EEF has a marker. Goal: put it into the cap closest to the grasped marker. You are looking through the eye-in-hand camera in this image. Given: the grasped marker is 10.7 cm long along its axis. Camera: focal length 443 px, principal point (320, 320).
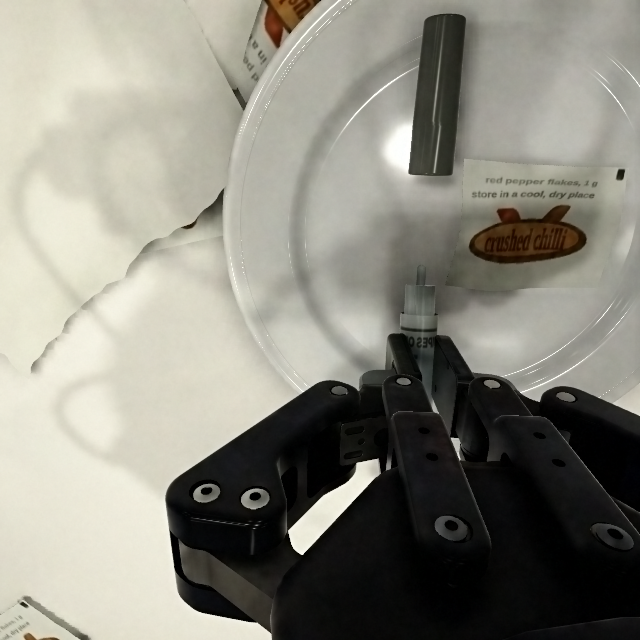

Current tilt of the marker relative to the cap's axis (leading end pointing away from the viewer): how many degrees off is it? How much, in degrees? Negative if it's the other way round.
13

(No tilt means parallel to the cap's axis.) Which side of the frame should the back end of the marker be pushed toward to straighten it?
Left

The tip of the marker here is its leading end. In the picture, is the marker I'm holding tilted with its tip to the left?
Yes

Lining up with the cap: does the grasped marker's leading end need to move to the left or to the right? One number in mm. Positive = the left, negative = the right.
0.1

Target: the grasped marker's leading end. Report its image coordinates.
(421, 264)

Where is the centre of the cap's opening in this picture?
(430, 174)

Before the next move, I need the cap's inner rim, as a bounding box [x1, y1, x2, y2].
[412, 174, 448, 175]

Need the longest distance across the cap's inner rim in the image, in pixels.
35 px

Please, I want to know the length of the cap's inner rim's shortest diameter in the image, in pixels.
1 px

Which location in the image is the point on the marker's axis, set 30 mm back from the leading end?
(417, 342)

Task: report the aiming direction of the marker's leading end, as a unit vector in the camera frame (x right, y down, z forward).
[0.02, -0.99, -0.13]

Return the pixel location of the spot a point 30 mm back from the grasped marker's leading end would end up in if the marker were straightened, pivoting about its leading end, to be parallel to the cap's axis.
(414, 338)

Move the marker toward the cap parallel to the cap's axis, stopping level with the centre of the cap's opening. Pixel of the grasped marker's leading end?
(430, 174)
